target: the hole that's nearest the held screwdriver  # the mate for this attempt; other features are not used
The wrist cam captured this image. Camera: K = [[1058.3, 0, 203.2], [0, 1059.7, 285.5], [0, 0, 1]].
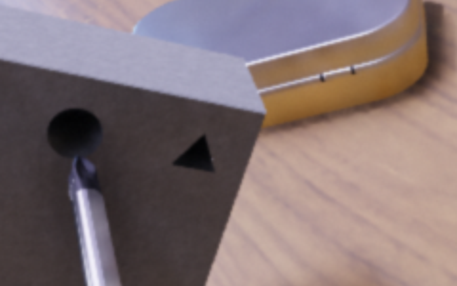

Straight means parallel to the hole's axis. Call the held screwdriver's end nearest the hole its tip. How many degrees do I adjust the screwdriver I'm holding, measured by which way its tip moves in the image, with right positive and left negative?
2°

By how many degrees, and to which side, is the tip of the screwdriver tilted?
2° to the left

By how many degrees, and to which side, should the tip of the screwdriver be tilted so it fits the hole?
2° to the right

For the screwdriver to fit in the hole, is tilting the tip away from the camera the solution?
Yes

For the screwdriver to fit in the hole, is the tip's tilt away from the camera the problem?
No

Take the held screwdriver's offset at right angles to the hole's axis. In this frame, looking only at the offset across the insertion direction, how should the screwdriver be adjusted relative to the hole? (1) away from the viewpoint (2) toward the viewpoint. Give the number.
2
